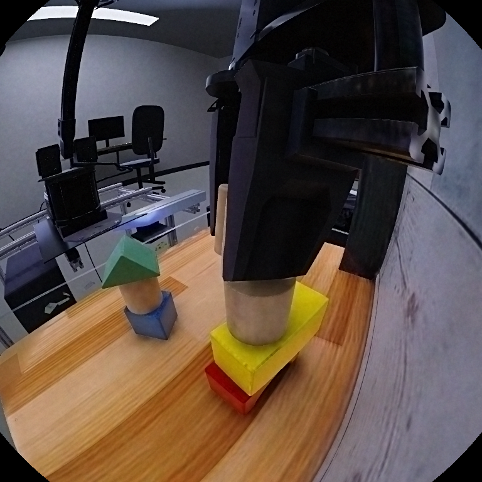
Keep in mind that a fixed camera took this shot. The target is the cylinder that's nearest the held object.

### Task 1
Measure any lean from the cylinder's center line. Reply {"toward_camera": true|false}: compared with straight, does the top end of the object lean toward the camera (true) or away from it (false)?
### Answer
{"toward_camera": false}
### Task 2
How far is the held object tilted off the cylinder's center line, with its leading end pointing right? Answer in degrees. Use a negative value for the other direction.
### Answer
-7
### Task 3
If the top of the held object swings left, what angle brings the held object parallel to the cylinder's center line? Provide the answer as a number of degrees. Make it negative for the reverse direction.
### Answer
7
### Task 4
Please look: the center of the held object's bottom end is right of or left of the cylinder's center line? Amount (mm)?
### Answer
left, 3 mm
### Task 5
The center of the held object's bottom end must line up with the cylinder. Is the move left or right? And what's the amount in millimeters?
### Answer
right, 3 mm
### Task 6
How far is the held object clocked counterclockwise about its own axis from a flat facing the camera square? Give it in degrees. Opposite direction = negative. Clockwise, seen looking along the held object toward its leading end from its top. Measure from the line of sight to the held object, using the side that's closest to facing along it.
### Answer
21
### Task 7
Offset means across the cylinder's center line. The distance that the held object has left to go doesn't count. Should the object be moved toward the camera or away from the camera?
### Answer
away from the camera
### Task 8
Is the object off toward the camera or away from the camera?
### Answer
toward the camera
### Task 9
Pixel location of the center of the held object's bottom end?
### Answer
(252, 260)
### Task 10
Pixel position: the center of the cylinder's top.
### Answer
(260, 271)
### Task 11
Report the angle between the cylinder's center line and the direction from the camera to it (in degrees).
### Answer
54°
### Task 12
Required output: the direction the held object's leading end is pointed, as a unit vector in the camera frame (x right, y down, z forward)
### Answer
[-0.11, 0.90, 0.43]
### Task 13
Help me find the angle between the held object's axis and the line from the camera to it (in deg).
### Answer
60°
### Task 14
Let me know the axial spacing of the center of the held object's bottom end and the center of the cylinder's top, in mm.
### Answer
6 mm
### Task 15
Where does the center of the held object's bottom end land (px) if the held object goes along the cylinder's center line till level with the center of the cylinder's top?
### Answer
(252, 273)
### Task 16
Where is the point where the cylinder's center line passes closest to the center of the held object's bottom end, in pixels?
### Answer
(260, 259)
